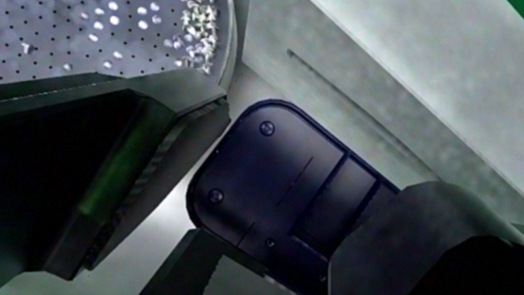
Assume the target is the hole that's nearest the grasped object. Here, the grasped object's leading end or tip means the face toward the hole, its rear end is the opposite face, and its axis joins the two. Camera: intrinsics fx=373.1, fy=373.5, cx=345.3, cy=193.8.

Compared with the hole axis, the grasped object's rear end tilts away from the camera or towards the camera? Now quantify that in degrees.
0.5 degrees towards

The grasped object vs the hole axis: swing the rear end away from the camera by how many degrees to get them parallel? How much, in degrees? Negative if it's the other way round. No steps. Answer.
0.5

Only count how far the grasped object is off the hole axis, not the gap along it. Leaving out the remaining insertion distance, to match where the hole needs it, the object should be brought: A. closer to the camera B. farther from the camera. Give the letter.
B

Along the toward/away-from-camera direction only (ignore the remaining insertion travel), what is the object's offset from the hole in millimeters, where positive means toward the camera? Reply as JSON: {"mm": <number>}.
{"mm": 6.7}
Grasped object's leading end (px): [366, 162]
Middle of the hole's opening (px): [380, 129]
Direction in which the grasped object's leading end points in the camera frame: [0.56, -0.81, 0.14]
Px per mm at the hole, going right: 3.3
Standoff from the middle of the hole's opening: 12.6 mm
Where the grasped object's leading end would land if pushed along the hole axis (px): [390, 127]
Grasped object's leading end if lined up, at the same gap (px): [357, 162]
